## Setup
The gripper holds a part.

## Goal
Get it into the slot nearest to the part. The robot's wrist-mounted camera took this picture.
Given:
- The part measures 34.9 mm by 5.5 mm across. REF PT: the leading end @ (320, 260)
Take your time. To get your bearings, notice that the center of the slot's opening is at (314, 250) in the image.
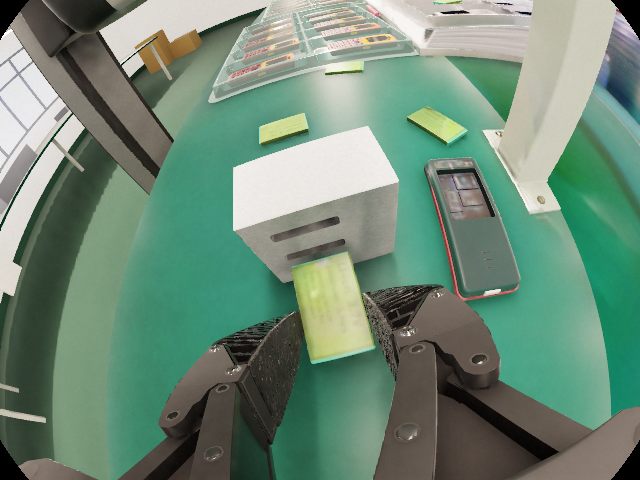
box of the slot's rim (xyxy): [283, 238, 345, 260]
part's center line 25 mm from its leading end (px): (330, 301)
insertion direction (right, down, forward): [-0.20, -0.83, 0.51]
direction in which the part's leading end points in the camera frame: [-0.22, -0.88, 0.43]
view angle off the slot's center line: 60.9 degrees
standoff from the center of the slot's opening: 7 mm
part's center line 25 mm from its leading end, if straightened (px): (329, 300)
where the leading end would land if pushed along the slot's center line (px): (317, 249)

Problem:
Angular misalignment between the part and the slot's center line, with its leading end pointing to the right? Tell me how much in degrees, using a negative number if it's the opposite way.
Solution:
-0.5

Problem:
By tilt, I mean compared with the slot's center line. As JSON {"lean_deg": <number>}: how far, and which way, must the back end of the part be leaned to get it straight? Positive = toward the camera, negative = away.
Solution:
{"lean_deg": 5.4}

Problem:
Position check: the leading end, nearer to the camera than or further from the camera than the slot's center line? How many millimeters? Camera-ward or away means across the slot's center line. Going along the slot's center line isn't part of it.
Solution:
0 mm
